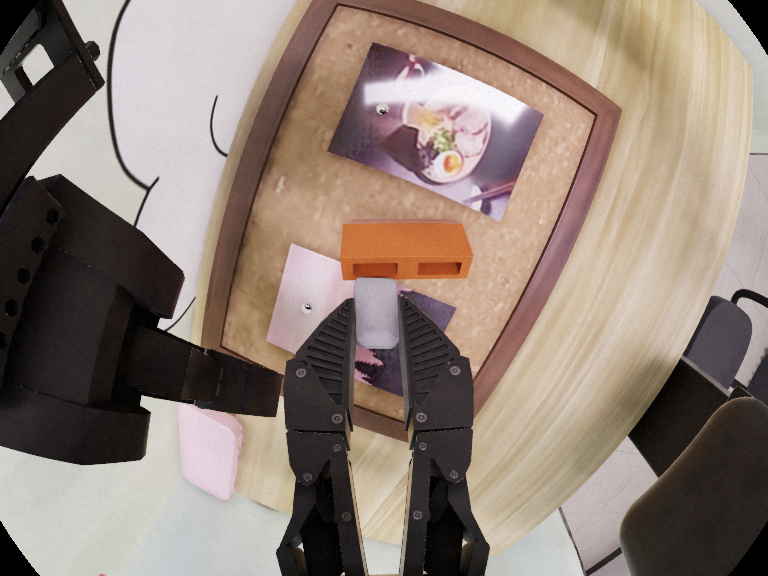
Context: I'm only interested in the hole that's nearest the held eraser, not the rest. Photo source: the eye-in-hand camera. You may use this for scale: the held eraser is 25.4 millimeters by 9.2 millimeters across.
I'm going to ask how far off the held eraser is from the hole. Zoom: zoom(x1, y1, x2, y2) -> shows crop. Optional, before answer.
zoom(280, 210, 430, 360)
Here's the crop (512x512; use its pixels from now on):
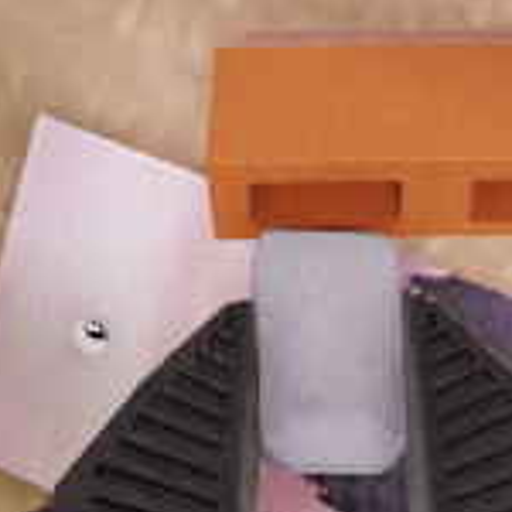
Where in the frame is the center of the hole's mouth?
(324, 203)
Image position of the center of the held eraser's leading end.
(323, 243)
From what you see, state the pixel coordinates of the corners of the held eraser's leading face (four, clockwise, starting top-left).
(259, 226), (392, 231), (383, 260), (255, 255)
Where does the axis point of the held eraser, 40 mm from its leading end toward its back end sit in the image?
(333, 450)
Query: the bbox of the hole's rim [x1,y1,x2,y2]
[246, 180, 402, 226]
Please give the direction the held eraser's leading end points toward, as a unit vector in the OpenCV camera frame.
[-0.05, -0.84, 0.54]
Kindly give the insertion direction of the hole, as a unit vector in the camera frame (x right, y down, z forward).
[-0.03, -0.76, 0.65]
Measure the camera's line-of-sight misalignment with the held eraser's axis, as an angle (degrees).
56°
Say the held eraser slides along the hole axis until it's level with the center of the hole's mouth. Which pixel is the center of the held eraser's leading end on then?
(323, 226)
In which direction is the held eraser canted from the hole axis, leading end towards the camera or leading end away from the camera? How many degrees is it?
Towards, 8°
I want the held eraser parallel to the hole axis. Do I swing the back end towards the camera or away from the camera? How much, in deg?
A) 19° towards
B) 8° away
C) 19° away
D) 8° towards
D
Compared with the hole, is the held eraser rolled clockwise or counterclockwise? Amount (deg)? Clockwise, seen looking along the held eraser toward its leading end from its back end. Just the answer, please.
Clockwise, 8°
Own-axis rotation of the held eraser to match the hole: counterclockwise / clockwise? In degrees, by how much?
Counterclockwise, 8°
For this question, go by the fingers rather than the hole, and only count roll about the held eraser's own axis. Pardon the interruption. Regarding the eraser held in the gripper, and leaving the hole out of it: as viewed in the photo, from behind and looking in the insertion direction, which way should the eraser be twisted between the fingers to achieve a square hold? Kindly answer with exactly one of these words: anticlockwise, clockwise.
anticlockwise
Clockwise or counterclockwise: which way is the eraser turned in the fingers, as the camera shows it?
clockwise
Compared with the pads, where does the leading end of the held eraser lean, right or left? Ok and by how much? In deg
Left, 2°
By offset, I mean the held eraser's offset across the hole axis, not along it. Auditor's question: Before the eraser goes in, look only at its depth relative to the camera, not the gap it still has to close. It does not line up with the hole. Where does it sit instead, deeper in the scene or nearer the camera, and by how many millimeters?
Deeper in the scene, 6.1 mm
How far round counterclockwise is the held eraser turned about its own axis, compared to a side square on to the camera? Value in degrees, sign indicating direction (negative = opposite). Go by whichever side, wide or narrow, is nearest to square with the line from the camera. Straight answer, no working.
-9
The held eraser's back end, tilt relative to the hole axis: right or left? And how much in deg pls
Right, 1°
